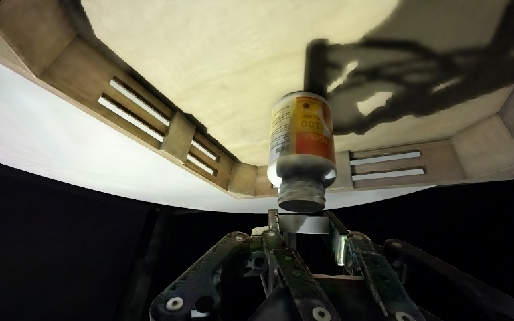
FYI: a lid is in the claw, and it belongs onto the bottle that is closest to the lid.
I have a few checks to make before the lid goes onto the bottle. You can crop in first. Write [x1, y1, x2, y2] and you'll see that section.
[250, 170, 350, 270]
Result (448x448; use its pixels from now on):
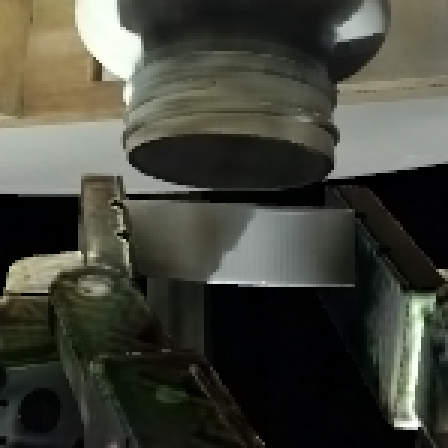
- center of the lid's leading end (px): [230, 205]
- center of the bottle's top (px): [228, 165]
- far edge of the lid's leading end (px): [230, 206]
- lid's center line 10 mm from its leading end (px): [231, 266]
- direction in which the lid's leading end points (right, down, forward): [0.04, -0.96, 0.27]
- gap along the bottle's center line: 6 mm
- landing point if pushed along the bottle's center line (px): [230, 170]
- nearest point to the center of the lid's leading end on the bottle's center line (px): [228, 200]
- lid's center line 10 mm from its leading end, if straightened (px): [230, 265]

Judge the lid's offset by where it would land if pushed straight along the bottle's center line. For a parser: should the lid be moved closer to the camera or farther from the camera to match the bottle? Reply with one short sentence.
It should be moved closer to the camera.

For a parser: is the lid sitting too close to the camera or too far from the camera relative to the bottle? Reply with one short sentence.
It is too far from the camera.

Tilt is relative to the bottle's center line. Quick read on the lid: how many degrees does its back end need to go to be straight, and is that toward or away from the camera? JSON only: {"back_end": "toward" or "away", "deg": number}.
{"back_end": "toward", "deg": 13}

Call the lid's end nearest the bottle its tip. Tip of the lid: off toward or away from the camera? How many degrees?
Toward, 13°
